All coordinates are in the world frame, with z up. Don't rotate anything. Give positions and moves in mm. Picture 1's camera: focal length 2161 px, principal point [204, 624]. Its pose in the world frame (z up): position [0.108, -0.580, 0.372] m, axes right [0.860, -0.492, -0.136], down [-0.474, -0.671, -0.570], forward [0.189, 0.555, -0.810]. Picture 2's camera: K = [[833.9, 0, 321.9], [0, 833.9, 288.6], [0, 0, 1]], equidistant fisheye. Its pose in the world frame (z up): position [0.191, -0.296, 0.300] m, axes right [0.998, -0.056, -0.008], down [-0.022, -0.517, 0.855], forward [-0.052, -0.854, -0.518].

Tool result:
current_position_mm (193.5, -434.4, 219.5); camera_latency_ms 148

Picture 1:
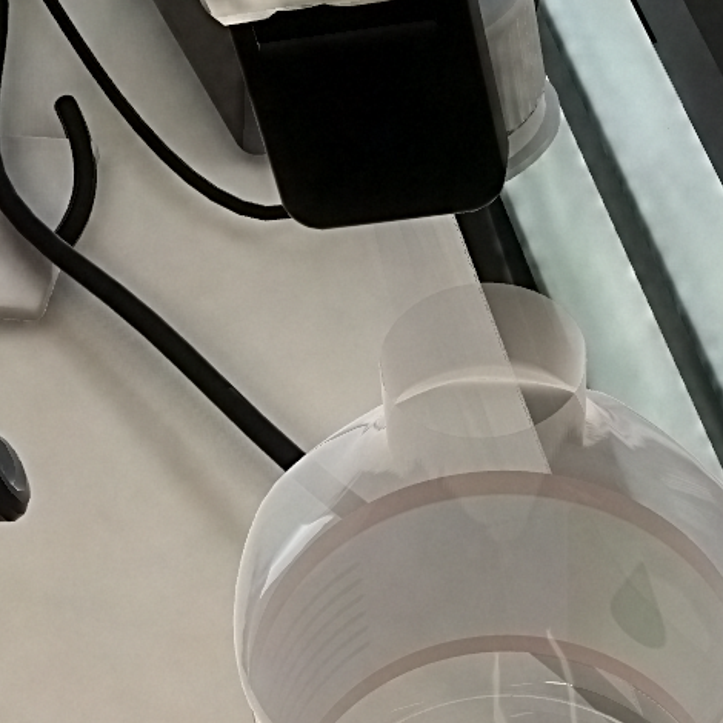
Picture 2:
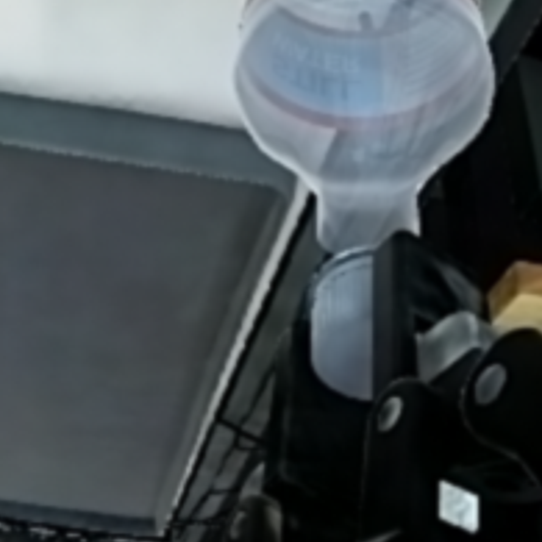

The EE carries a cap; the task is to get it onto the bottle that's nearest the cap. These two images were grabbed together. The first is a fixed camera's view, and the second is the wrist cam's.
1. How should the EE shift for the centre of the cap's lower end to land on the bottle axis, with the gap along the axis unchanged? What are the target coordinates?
(191.9, -445.6, 219.5)
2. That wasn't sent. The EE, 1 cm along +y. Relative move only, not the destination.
(0.0, 10.0, 0.0)
